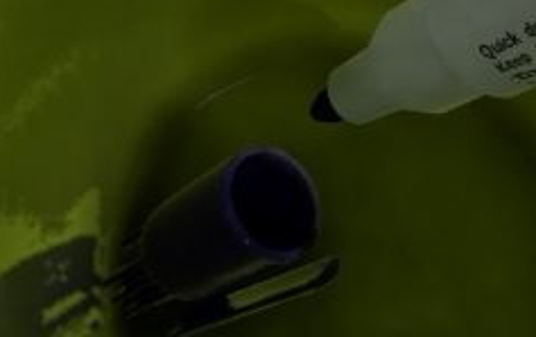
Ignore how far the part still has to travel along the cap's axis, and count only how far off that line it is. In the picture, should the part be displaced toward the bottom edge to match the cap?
Yes

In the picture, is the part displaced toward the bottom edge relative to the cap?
No

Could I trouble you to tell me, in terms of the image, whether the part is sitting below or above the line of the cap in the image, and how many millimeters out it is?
Above, 6.6 mm

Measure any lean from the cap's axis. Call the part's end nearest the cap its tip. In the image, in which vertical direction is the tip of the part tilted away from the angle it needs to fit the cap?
Up

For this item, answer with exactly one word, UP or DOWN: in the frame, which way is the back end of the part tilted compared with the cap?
DOWN

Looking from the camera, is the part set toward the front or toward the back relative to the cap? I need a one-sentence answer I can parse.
It is set toward the back.

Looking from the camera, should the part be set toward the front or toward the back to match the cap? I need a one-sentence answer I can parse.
It should be set toward the front.

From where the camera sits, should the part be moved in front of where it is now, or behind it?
in front

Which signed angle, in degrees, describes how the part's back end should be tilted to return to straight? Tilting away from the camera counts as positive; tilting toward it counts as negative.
+1.7°

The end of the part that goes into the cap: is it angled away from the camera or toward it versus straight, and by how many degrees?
Away from the camera, 1.7°
